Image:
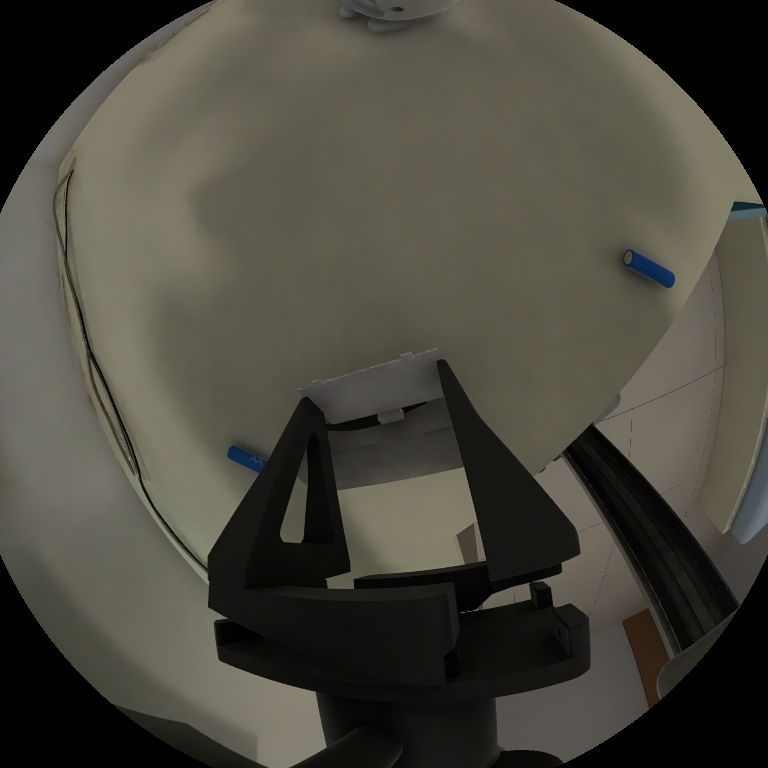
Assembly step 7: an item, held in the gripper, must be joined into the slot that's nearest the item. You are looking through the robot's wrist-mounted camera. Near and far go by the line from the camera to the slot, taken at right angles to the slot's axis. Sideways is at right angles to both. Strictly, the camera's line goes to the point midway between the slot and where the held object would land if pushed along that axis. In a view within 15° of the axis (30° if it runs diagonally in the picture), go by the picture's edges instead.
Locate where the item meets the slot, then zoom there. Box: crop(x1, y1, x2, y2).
crop(270, 240, 600, 570)
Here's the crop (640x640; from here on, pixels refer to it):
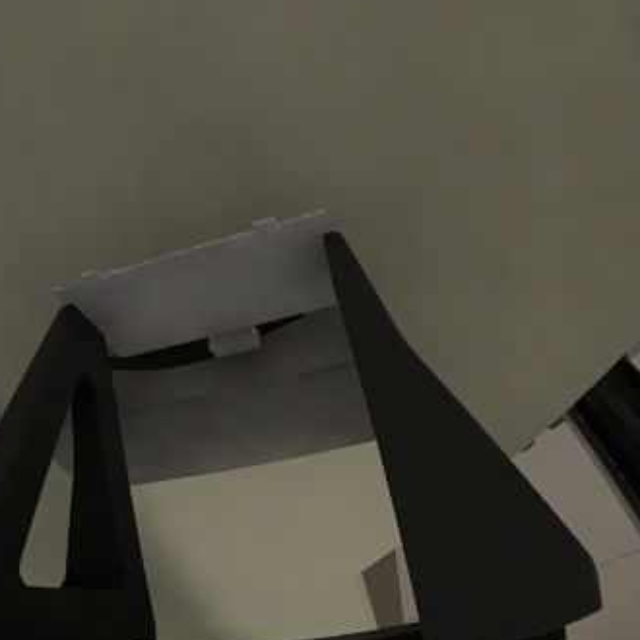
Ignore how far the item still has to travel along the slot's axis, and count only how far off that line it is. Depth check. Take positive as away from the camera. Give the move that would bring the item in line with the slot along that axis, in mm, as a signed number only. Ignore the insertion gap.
+12
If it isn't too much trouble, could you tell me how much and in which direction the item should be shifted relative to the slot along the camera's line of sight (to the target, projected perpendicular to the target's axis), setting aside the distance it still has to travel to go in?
12 mm away from the camera
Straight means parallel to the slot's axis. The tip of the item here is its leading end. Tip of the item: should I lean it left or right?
Left.
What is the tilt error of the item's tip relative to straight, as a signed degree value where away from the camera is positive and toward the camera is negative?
+10°
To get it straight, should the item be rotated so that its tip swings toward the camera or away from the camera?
Toward the camera
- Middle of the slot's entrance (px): x=185, y=349
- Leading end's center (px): x=238, y=343
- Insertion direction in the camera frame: [0.35, 0.70, 0.63]
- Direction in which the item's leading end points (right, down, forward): [0.34, 0.55, 0.76]
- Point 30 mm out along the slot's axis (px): x=135, y=267
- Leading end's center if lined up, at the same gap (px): x=179, y=338
